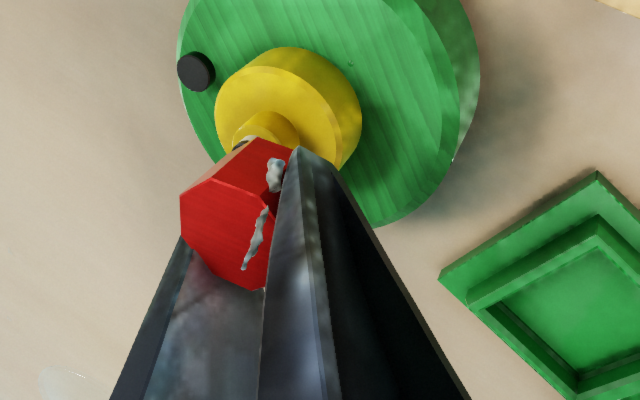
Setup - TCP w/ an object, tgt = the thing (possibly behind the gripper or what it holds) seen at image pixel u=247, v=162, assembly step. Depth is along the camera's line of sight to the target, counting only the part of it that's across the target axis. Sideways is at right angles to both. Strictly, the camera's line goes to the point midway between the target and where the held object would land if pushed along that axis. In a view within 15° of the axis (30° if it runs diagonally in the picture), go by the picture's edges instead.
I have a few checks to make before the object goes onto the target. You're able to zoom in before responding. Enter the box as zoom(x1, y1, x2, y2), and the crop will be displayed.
zoom(180, 90, 400, 310)
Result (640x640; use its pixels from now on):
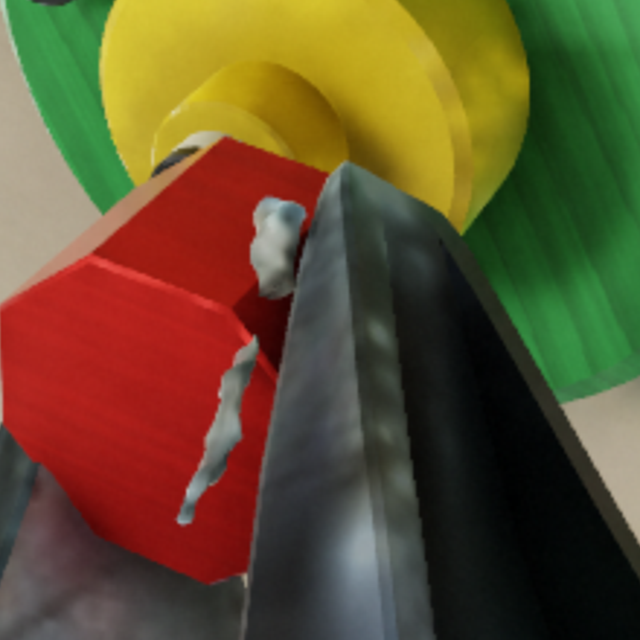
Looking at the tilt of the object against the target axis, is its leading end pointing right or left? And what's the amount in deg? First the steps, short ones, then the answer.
Leading end at x=280, y=294
10 mm back along its center line: x=195, y=384
If it were straight, that would be at x=198, y=386
The difference has a component of 3.8 px left
At about 17.85 px/mm, that's 3.8 / 17.85 = 0.2 mm
Its rear end leans asin(0.2 / 10) = 1° that way, so its leading end points right
So: 1° right
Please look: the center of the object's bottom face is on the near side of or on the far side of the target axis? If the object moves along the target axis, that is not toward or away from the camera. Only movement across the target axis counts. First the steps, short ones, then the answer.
Leading end at x=280, y=294, target at x=197, y=210
Gap along the axis ≈ 8.9 mm
Pushed straight on, it lands at x=343, y=222
Its miss has a component of 92.2 px to the near side
Scale that way ≈ 11.33 px/mm
Offset = 92.2 / 11.33 = 8.1 mm
So: near side
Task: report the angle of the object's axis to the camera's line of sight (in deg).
44
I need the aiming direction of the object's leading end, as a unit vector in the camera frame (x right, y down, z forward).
[0.42, -0.51, 0.75]
